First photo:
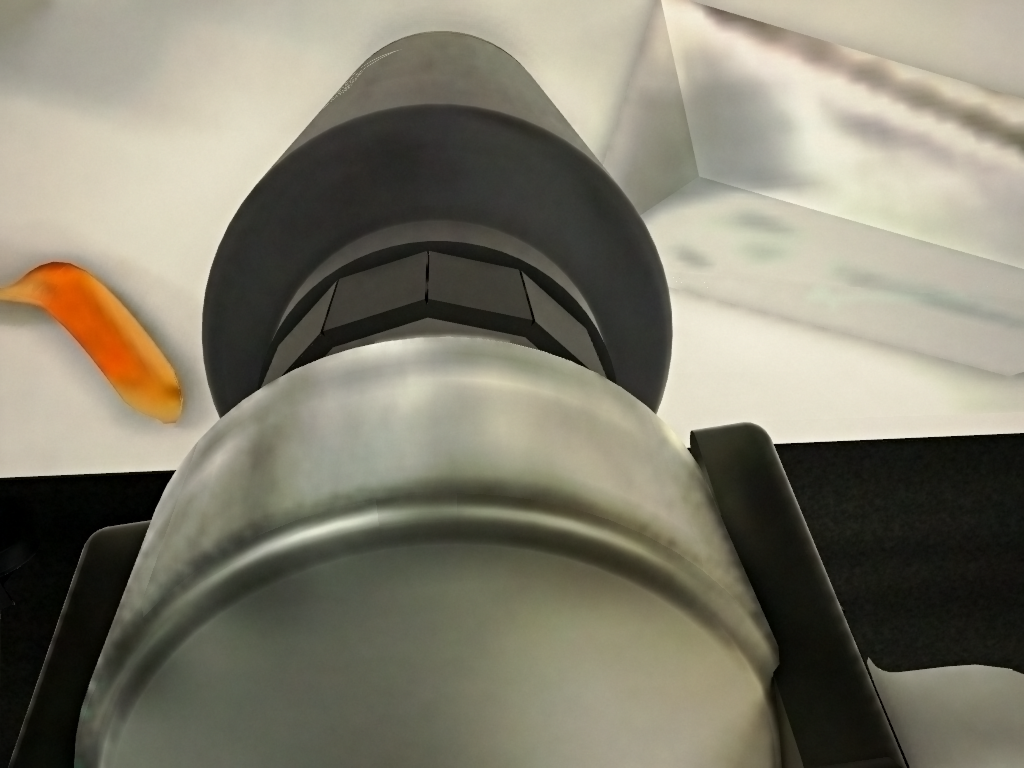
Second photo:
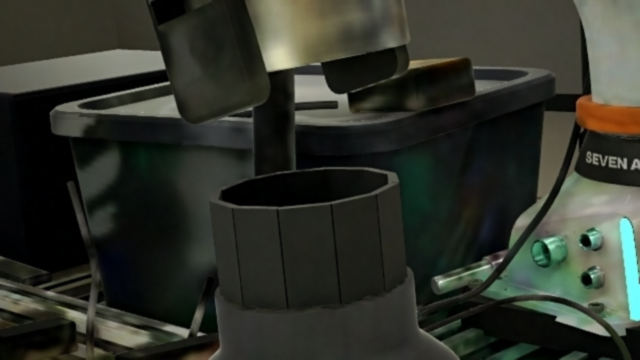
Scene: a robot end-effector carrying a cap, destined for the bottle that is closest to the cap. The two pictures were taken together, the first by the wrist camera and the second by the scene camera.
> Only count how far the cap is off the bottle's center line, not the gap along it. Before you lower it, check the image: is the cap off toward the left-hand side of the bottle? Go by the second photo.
No

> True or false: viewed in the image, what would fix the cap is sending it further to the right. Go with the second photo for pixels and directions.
False

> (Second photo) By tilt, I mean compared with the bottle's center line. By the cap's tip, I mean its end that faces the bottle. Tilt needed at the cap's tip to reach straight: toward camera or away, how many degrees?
Away, 4°

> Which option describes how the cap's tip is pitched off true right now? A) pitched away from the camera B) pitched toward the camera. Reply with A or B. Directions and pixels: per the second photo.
B

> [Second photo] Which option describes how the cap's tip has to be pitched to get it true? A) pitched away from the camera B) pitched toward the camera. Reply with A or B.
A

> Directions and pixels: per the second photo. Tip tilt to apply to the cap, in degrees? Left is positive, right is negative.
+5°

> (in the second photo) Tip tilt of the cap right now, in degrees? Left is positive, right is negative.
-5°

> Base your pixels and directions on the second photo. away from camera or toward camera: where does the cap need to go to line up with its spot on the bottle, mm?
away from camera, 3 mm

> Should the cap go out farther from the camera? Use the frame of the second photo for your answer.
Yes

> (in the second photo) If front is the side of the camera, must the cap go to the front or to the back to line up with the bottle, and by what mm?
To the back, 3 mm.
